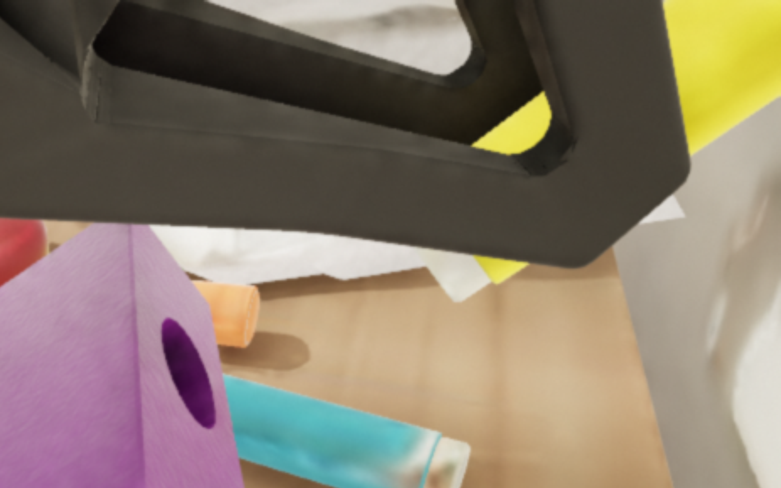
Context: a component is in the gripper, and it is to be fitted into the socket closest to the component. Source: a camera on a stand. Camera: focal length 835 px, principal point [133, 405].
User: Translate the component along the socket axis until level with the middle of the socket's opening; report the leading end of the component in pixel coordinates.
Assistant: [200, 385]
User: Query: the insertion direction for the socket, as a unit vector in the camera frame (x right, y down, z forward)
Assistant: [-0.81, 0.47, 0.34]
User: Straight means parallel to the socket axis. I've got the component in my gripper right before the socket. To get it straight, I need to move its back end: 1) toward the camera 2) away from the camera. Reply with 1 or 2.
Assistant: 2
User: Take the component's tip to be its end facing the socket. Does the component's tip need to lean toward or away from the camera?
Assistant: It needs to lean toward the camera.
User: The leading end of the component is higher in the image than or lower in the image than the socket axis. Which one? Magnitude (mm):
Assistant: lower, 2.7 mm
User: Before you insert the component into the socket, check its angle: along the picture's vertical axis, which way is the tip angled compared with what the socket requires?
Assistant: Down
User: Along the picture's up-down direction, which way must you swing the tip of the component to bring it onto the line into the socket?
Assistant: Upward
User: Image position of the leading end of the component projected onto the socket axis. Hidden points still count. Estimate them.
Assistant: [409, 241]
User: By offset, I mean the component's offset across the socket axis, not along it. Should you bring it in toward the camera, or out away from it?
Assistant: In toward the camera
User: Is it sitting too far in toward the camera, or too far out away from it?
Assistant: Too far out away from it
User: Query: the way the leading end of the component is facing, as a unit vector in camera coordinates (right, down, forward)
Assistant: [-0.73, 0.55, 0.41]
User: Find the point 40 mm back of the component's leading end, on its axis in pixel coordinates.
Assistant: [745, 26]
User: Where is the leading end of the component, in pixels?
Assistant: [419, 259]
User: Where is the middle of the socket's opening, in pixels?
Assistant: [188, 370]
